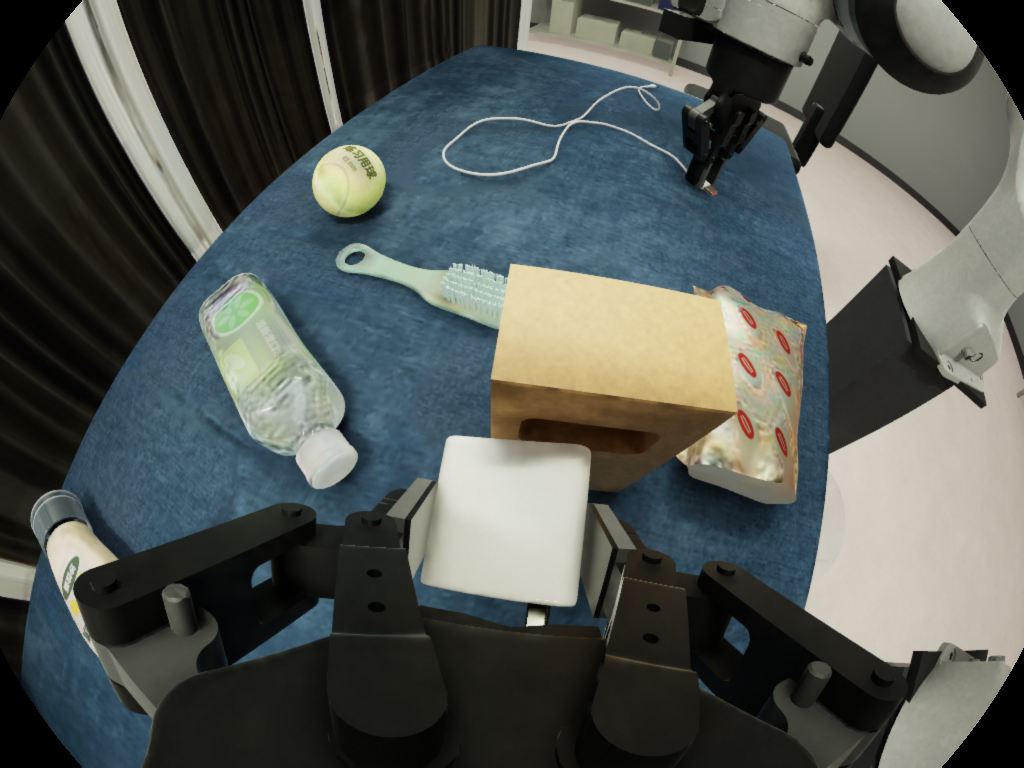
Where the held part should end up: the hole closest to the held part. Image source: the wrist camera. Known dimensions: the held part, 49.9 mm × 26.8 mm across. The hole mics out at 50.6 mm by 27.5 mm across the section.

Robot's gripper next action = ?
Twist the held part 13 deg clockwise, as seen from its rear end. Move the held part 24 mm right and 3 mm away from the camera. Then slide it straight in.
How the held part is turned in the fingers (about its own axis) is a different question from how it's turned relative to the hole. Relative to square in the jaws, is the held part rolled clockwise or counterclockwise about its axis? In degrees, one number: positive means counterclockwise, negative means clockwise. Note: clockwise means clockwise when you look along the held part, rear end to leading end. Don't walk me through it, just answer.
14
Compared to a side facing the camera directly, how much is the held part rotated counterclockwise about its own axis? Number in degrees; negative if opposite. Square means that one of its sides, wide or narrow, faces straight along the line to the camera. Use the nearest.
11
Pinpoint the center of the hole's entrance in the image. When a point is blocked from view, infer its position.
(587, 438)
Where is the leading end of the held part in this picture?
(520, 451)
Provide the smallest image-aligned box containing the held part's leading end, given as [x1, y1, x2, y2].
[441, 433, 591, 465]
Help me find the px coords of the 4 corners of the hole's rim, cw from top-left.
(522, 416), (666, 434), (639, 455), (516, 441)
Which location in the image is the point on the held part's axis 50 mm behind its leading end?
(500, 593)
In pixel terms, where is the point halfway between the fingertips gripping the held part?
(508, 524)
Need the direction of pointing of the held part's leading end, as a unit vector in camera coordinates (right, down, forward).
[0.13, -0.89, 0.43]
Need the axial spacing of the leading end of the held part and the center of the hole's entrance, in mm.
8 mm
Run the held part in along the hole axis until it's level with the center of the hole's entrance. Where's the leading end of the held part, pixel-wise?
(522, 430)
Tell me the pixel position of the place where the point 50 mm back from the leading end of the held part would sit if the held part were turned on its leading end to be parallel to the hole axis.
(501, 593)
